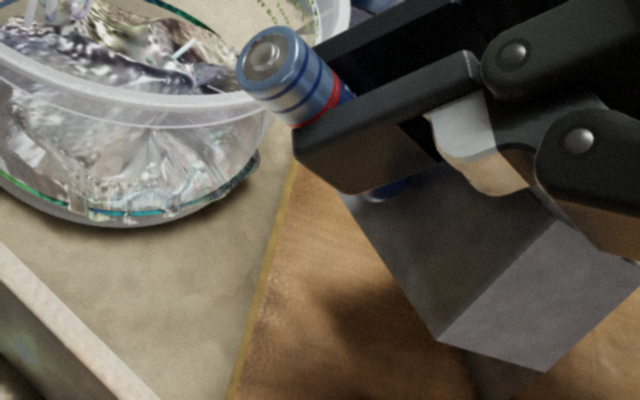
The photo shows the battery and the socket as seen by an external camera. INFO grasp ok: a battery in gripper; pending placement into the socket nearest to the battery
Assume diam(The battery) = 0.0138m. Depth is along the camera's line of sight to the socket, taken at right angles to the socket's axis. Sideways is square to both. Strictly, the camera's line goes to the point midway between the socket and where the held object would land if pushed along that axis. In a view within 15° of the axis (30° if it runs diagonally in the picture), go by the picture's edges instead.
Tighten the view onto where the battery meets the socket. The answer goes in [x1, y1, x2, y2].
[180, 0, 540, 360]
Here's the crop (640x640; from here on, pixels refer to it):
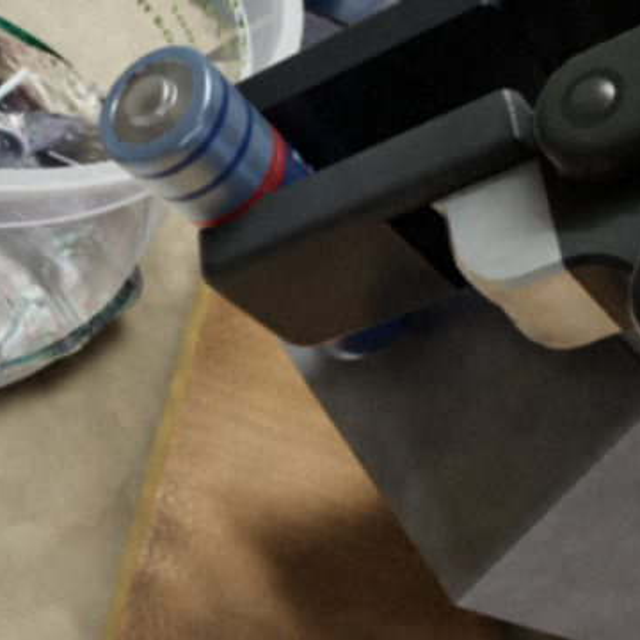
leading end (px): [369, 306]
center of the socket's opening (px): [359, 305]
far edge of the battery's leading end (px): [332, 286]
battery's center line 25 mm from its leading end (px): [273, 216]
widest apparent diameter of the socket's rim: 114 px
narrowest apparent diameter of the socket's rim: 81 px
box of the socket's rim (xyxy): [316, 251, 405, 359]
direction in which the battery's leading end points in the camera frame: [0.51, 0.38, 0.77]
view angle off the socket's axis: 44°
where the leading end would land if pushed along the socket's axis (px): [381, 312]

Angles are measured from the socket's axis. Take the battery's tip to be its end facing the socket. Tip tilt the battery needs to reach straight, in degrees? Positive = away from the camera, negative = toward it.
-8°

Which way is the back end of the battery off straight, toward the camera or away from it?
Toward the camera, by 8°.

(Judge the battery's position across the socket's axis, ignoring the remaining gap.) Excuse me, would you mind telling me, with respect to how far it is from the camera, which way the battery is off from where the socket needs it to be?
Too near the camera

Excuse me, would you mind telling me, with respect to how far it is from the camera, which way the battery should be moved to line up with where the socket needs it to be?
Farther from the camera

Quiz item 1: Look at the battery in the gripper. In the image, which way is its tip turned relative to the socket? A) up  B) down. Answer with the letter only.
B

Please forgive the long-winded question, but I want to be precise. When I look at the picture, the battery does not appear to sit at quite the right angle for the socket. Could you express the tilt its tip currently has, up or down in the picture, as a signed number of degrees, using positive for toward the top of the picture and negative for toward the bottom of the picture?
-9°
